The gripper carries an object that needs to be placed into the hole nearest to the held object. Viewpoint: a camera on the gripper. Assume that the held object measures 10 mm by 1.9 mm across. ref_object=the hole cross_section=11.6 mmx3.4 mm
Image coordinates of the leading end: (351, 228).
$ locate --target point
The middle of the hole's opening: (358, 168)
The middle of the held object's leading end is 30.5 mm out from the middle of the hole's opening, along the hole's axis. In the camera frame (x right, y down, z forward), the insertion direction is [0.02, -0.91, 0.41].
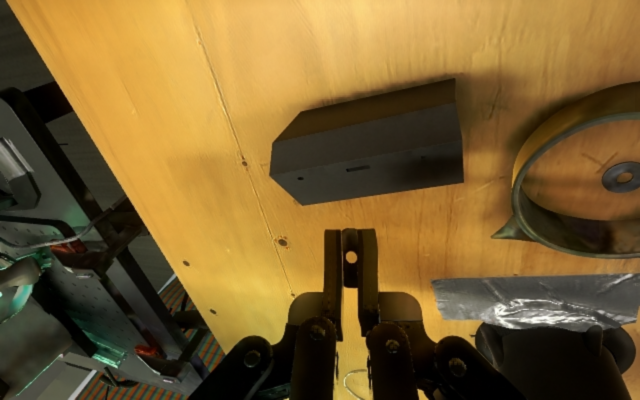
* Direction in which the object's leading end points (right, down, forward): [0.03, -0.91, 0.41]
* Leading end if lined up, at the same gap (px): (359, 228)
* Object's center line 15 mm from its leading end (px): (351, 262)
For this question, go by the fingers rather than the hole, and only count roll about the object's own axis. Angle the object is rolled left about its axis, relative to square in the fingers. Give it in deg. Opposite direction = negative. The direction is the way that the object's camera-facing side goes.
-10
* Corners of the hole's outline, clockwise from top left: (345, 169), (368, 164), (370, 168), (347, 172)
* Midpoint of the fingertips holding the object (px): (351, 241)
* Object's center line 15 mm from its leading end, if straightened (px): (351, 262)
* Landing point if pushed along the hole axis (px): (350, 168)
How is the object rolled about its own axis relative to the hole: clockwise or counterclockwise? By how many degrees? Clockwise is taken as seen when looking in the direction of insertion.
27 degrees clockwise
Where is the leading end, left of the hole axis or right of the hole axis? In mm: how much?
3.8 mm left
